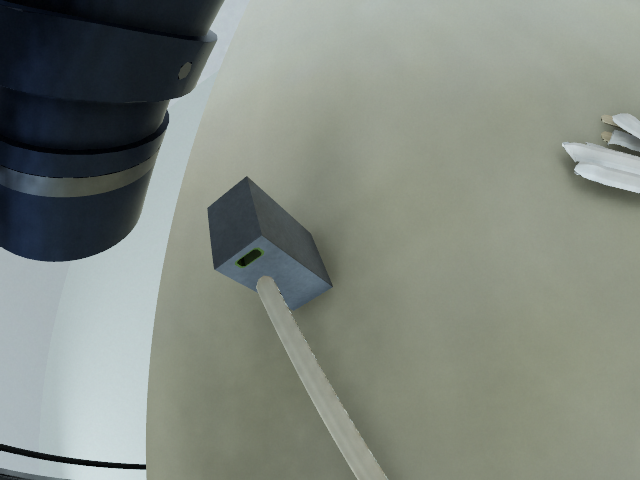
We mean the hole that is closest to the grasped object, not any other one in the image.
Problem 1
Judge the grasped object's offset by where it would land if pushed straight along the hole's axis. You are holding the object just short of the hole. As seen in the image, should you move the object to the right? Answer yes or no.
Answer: No

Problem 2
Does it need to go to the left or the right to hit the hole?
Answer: left

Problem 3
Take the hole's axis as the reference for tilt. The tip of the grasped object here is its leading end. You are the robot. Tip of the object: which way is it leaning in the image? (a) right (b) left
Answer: b

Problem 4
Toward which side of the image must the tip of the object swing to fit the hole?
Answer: Right
